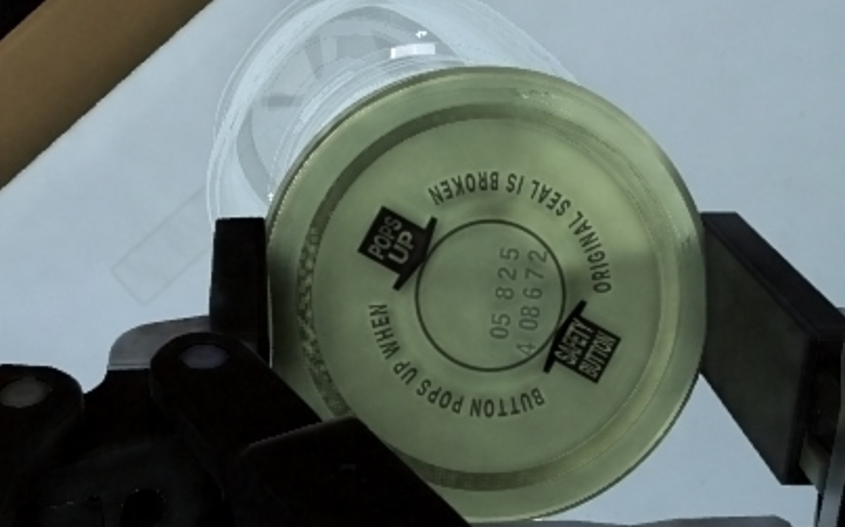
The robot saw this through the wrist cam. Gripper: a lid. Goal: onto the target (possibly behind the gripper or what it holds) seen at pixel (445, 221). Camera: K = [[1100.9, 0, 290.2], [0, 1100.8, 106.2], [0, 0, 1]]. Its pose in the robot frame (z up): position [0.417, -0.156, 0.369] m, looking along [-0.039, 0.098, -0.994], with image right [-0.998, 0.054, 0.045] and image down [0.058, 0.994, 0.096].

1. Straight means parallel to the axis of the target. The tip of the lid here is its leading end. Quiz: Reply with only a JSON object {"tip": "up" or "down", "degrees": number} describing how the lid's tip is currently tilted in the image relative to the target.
{"tip": "down", "degrees": 5}
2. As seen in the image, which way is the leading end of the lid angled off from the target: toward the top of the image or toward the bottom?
bottom
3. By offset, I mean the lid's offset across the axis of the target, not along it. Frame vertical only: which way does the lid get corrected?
Toward the top
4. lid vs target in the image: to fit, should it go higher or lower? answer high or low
high
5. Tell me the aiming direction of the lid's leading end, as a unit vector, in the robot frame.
[0.01, 0.09, -1.00]
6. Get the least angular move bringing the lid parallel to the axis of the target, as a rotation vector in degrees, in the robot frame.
[-5, 1, 0]
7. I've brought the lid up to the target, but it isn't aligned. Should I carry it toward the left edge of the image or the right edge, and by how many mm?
The right edge, 2 mm
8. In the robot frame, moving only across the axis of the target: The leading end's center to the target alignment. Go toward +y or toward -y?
-y
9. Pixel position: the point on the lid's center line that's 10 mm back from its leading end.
(488, 296)
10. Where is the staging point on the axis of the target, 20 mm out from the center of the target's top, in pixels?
(467, 245)
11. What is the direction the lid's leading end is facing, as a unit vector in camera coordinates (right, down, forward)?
[-0.05, 0.00, 1.00]
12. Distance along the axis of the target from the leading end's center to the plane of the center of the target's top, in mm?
35 mm
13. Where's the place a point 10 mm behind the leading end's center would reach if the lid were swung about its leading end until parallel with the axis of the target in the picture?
(487, 303)
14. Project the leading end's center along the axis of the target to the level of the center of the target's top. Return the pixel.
(432, 236)
